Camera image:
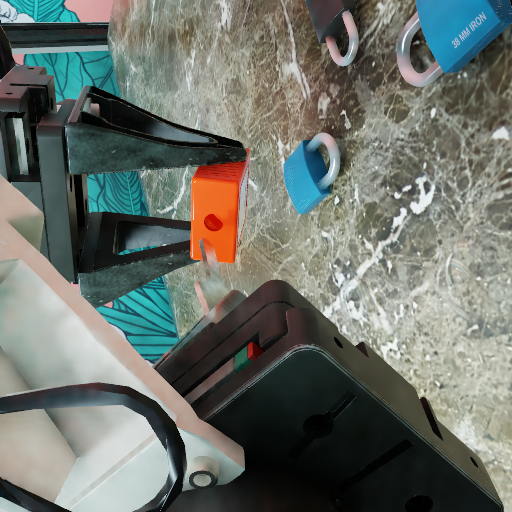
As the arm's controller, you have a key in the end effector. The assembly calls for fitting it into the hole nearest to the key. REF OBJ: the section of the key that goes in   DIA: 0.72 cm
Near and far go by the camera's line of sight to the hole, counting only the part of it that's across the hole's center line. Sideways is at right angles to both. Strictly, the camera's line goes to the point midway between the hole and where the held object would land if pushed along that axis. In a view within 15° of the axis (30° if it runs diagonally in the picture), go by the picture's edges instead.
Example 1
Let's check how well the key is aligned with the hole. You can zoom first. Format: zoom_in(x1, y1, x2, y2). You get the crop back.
zoom_in(140, 190, 250, 300)
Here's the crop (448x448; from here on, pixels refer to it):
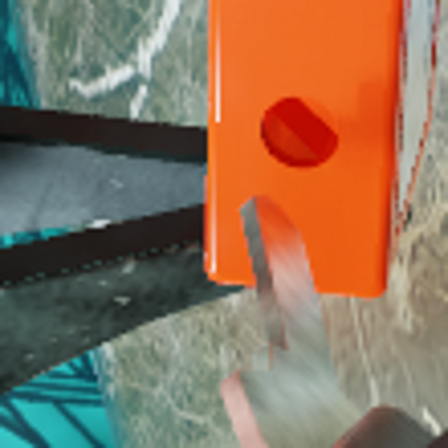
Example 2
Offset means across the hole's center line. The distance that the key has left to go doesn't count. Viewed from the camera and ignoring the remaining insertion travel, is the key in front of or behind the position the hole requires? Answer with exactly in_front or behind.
behind
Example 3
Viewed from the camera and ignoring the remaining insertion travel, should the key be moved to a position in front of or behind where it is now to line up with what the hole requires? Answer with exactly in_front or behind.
in_front
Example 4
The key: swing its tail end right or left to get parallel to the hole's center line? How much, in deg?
left, 18 deg
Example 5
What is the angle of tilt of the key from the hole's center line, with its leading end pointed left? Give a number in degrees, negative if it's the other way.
18
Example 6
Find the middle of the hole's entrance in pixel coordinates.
[299, 132]
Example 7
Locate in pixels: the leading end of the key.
[267, 206]
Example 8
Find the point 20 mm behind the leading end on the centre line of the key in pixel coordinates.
[293, 322]
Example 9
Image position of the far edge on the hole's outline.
[287, 166]
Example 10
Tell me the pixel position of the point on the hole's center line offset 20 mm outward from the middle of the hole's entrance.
[266, 219]
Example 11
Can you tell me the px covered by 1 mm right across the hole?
9.6
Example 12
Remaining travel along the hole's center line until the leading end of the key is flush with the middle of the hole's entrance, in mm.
11.5 mm
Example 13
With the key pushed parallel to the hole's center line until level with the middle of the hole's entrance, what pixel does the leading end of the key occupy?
[285, 157]
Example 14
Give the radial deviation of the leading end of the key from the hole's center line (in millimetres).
3.4 mm
